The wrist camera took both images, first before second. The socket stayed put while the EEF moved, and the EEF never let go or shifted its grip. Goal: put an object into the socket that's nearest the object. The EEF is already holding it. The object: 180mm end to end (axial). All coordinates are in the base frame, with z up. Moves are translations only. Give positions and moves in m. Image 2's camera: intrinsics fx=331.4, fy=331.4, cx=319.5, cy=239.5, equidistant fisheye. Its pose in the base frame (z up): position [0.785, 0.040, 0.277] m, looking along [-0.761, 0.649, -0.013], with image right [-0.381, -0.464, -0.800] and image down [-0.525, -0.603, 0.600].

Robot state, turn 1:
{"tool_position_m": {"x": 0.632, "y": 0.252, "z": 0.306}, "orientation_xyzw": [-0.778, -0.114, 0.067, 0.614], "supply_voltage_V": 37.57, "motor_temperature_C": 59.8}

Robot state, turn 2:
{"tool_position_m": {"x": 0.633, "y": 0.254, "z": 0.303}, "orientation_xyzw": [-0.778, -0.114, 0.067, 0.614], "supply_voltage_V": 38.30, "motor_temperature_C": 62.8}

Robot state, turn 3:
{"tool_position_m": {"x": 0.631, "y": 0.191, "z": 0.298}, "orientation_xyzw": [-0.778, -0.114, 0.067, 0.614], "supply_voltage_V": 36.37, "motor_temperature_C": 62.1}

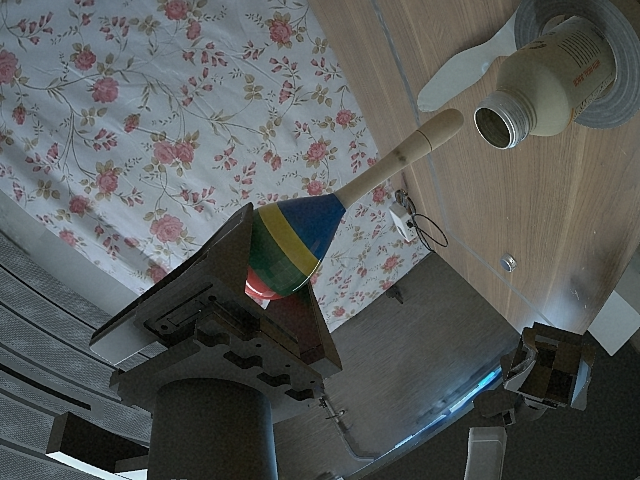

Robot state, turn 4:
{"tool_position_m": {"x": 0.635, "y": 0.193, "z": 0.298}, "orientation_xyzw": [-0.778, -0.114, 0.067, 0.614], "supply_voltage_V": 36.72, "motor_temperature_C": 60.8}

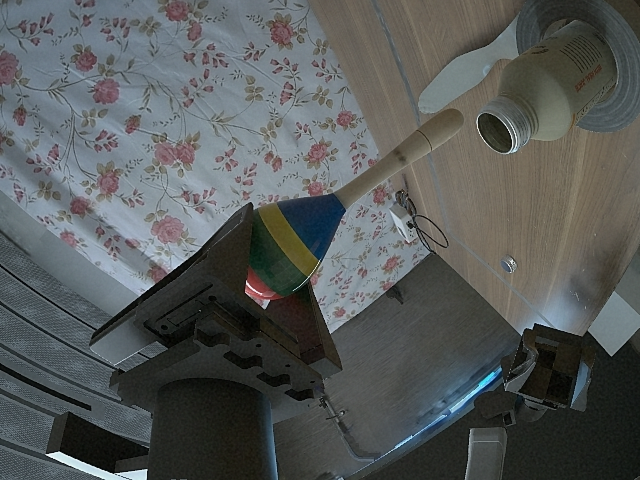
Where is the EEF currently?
{"x": 0.635, "y": 0.193, "z": 0.298}
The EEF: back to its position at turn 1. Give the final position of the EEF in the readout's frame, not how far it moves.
{"x": 0.632, "y": 0.252, "z": 0.306}
